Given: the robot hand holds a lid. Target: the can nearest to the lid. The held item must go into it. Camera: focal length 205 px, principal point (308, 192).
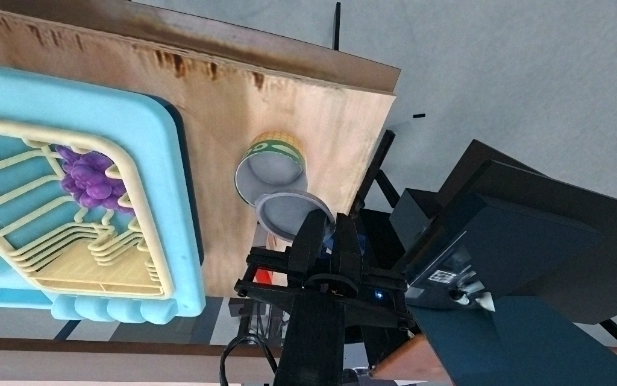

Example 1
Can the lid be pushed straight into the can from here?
No. Tilt the lid's rear end 11 degrees right and 12 degrees to the near side, pivoting on its leading end. Move the lid 2.46 cm left and 0.74 cm to the near side. Then push it straight in.
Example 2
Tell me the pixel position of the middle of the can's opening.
(271, 184)
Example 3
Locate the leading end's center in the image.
(297, 213)
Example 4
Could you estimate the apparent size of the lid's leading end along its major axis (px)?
69 px
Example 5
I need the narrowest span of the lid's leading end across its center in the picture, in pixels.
43 px
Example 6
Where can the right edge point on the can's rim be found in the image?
(306, 187)
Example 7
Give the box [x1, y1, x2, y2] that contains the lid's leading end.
[264, 188, 331, 234]
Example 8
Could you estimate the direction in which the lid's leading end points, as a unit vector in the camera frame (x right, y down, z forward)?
[0.19, -0.70, 0.69]
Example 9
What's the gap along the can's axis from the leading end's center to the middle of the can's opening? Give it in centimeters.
2.91 cm
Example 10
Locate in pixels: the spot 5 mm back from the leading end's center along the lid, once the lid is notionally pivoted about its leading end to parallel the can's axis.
(297, 218)
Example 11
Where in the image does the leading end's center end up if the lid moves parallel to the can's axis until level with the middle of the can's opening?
(297, 193)
